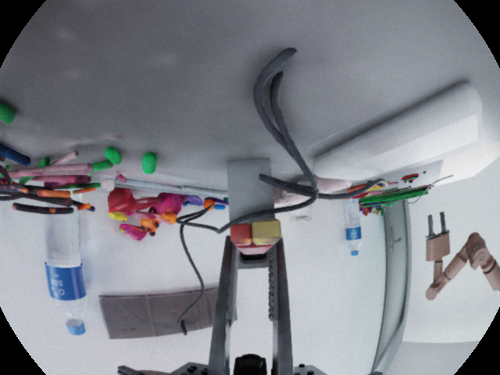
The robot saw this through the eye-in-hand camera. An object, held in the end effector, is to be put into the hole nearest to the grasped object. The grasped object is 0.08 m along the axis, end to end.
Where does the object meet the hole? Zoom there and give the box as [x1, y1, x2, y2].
[200, 200, 300, 300]
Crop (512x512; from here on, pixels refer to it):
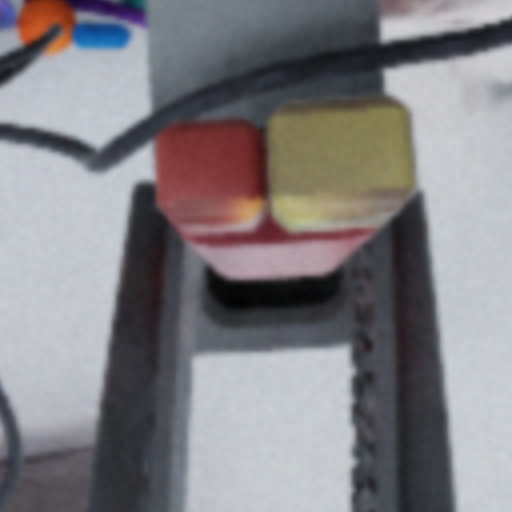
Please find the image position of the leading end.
(276, 244)
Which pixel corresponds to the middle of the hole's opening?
(272, 284)
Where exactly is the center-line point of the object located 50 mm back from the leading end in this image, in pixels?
(279, 204)
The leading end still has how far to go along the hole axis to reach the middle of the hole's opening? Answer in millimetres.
Unclear when looking along the axis: probably 0 to 13 mm. A side view would help.
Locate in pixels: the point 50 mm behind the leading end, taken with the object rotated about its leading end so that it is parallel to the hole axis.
(273, 295)
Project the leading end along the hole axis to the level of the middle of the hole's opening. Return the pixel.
(277, 242)
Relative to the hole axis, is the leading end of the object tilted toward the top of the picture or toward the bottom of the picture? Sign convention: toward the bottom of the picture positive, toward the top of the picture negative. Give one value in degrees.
11
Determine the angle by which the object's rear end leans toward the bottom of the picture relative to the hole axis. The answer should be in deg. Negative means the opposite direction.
-11
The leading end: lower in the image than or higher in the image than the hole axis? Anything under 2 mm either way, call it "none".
higher
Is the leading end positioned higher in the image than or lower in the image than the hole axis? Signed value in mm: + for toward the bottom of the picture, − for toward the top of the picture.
-6.8
